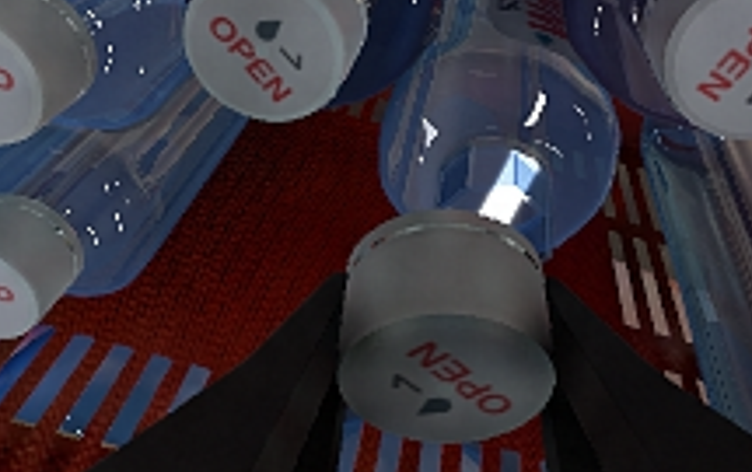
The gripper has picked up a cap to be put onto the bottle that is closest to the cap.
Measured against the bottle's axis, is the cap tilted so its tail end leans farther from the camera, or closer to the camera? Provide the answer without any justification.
farther

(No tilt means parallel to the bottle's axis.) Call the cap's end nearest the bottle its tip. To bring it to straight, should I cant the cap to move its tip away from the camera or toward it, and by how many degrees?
Tip away from the camera, 6°

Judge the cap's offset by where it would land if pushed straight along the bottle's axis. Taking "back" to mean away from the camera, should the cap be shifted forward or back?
back
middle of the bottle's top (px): (492, 235)
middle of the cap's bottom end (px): (444, 278)
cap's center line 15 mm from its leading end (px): (445, 359)
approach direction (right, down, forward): [0.12, -0.44, 0.89]
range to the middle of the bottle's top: 14.4 cm
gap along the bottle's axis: 27 mm
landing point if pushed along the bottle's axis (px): (456, 183)
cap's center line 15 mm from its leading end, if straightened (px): (434, 351)
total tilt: 9°
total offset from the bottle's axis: 15 mm
